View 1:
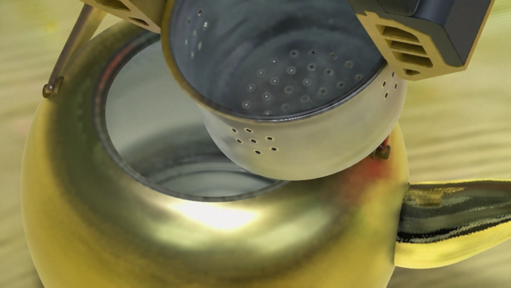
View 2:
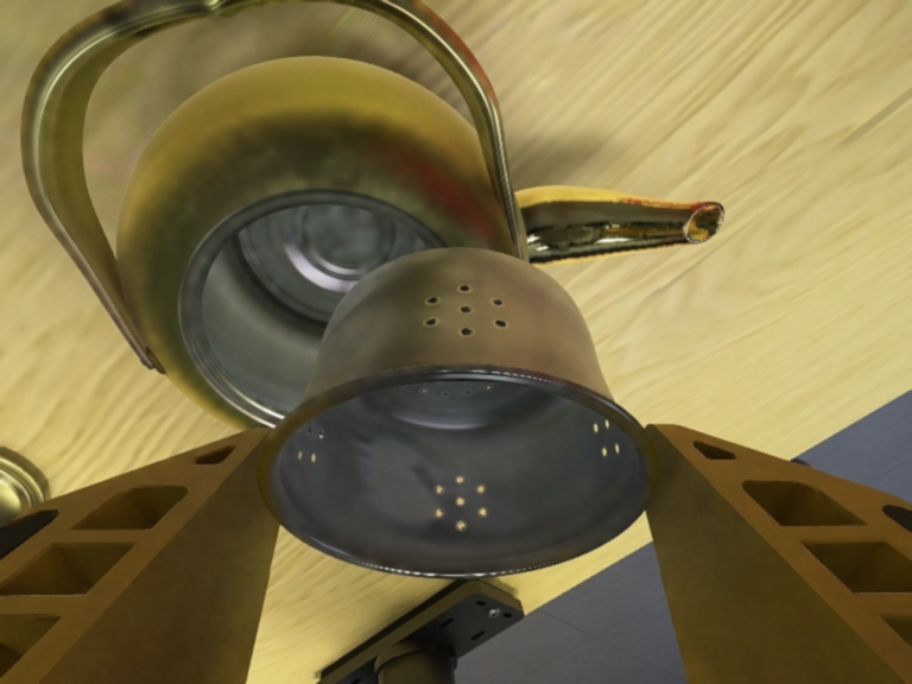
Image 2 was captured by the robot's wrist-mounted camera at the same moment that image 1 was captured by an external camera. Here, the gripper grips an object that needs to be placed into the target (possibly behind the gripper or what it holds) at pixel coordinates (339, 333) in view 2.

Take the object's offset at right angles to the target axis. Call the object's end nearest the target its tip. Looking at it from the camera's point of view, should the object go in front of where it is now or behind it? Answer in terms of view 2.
behind

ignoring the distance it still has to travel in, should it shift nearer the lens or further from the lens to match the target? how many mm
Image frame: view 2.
further from the lens, 1 mm

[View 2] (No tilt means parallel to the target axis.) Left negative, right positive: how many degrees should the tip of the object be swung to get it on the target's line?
-8°

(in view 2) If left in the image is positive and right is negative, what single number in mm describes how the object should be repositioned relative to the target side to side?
+31 mm

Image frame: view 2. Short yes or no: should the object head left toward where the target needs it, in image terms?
Yes

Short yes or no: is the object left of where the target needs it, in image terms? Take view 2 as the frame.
No

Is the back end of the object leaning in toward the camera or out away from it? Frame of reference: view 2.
away

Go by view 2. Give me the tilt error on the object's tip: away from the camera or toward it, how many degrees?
Toward the camera, 10°

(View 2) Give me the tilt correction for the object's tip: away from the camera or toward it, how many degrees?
Away from the camera, 10°
